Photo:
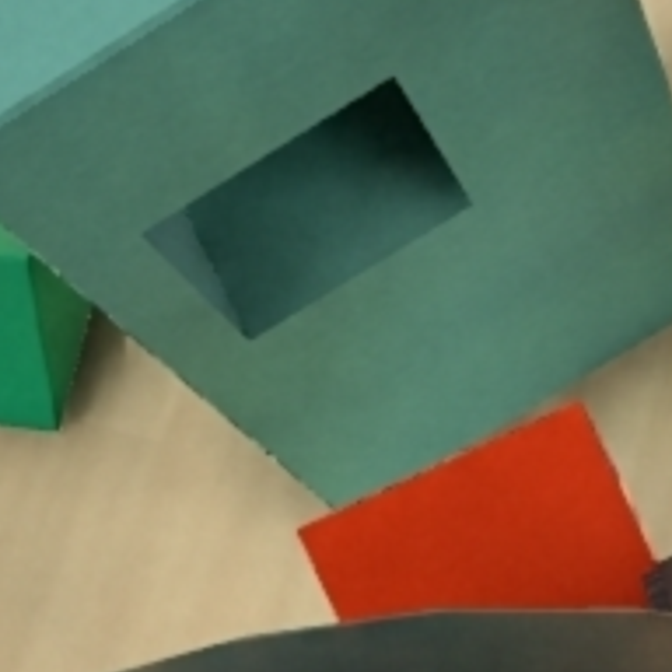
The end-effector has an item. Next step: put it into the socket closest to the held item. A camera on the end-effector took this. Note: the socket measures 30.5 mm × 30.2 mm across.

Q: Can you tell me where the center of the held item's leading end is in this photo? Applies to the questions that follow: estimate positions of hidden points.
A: (472, 511)
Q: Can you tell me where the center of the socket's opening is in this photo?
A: (316, 218)
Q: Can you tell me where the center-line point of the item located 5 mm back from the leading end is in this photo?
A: (490, 554)
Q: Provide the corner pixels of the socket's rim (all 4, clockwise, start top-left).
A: (139, 234), (394, 75), (473, 204), (249, 341)
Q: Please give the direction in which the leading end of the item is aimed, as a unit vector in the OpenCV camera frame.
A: [-0.33, -0.85, 0.41]
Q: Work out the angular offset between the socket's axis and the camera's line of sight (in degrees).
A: 58°
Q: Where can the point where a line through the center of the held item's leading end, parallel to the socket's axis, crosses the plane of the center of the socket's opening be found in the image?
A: (313, 218)
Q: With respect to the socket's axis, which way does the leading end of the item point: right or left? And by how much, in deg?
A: right, 6°
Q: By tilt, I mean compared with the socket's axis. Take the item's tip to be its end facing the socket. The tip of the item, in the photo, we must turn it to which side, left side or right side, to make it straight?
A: left
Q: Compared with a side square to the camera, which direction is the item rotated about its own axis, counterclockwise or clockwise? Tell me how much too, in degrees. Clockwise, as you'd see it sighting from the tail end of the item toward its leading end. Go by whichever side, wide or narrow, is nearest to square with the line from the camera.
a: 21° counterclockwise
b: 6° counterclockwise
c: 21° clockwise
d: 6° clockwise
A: b
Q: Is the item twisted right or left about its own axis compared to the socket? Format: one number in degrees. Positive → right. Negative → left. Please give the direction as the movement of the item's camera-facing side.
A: +2
